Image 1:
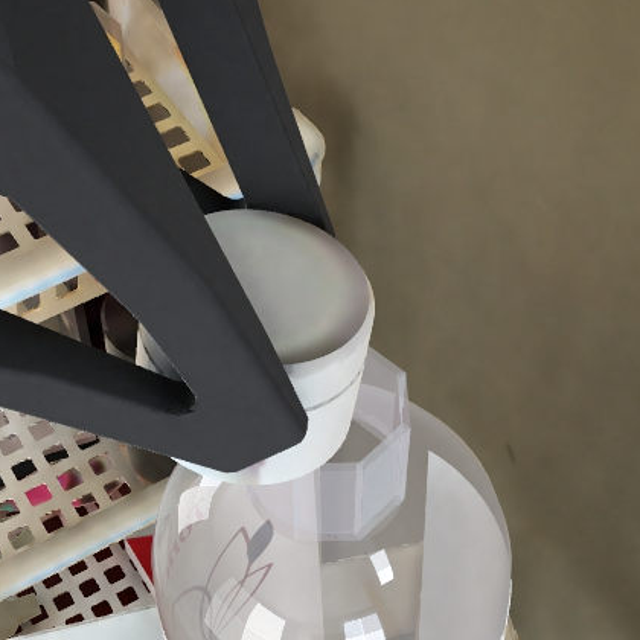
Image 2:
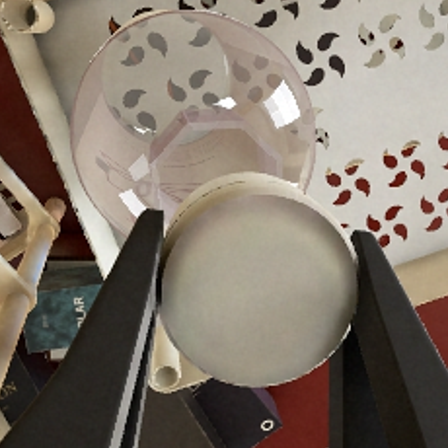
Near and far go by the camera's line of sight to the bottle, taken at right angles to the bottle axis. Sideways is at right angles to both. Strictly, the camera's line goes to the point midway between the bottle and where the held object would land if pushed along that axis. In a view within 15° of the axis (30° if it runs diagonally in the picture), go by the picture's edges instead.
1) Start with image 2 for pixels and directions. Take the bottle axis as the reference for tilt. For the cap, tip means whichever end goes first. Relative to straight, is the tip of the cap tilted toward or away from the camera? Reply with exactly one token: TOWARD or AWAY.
AWAY
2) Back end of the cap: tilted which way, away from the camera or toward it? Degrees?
Toward the camera, 11°
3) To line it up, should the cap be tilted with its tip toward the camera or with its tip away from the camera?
Tilt it 11° with its tip toward the camera.
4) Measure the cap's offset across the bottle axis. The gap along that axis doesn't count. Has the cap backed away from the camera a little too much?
Yes
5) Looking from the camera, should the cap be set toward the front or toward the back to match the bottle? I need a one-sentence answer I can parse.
It should be set toward the front.
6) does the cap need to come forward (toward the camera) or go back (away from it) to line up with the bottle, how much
forward, 12.7 mm
